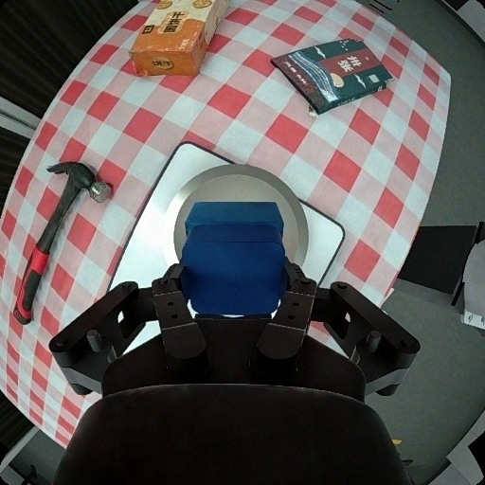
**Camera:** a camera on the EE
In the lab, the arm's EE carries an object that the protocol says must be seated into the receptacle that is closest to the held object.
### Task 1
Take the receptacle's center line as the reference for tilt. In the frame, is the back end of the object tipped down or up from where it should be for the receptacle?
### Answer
down
